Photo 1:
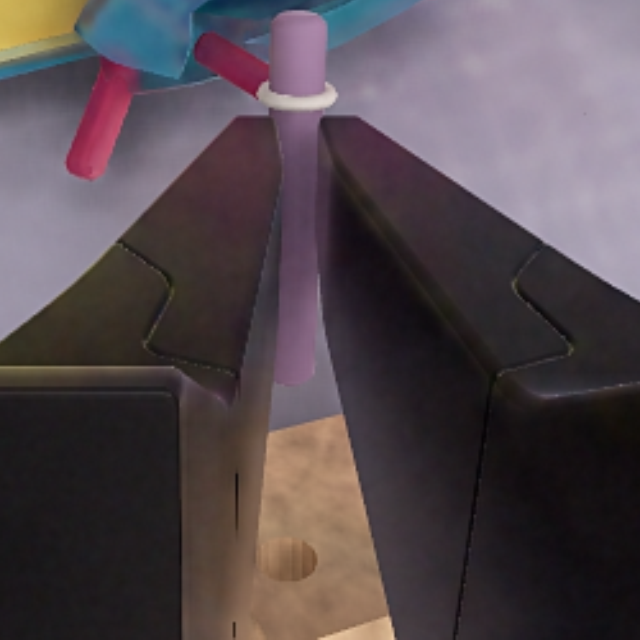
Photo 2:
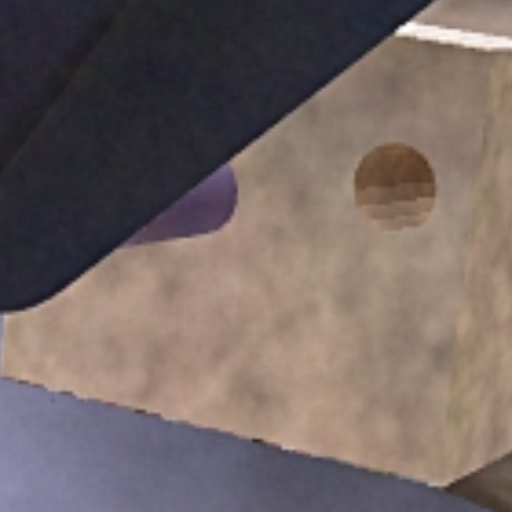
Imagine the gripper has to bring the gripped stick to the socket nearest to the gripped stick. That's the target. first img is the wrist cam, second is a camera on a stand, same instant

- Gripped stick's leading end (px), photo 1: x=288, y=376
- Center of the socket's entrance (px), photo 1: x=286, y=558
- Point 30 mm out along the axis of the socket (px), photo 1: x=289, y=336
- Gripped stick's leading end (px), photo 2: x=207, y=188
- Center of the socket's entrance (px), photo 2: x=394, y=188
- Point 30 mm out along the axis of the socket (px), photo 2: x=157, y=216
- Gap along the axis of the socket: 26.2 mm
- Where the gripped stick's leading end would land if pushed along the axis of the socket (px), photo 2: x=405, y=170
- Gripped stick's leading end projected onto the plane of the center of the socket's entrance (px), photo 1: x=286, y=569
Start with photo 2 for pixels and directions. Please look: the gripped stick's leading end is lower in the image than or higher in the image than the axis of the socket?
Higher
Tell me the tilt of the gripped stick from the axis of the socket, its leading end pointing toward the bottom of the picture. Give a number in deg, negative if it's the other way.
-1
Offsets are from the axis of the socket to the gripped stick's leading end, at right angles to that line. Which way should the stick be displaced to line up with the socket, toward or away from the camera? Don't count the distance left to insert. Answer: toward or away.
away
